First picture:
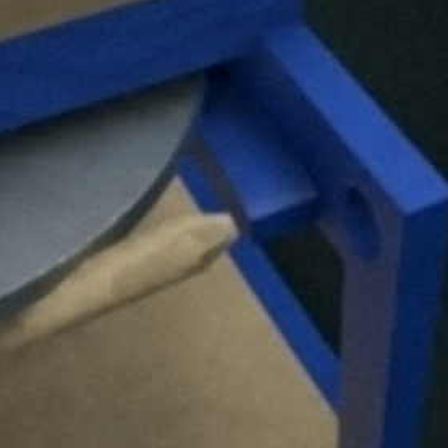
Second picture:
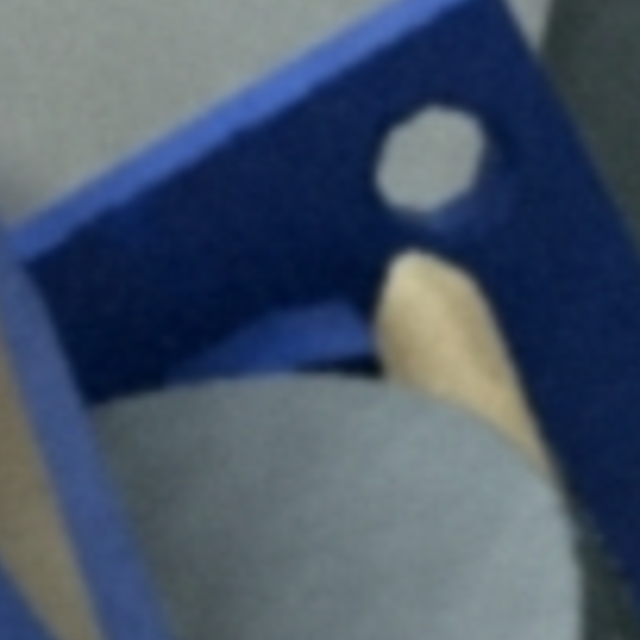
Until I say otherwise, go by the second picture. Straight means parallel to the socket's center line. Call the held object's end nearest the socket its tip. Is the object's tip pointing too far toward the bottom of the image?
No
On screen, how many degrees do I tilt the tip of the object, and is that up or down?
17°, down
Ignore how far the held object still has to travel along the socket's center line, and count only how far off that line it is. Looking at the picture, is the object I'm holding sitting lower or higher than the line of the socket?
lower
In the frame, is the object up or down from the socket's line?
It's down from the line in the frame.
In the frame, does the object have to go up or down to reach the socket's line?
It has to go up in the frame.
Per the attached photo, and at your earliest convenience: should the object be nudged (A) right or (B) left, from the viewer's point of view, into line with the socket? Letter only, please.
A
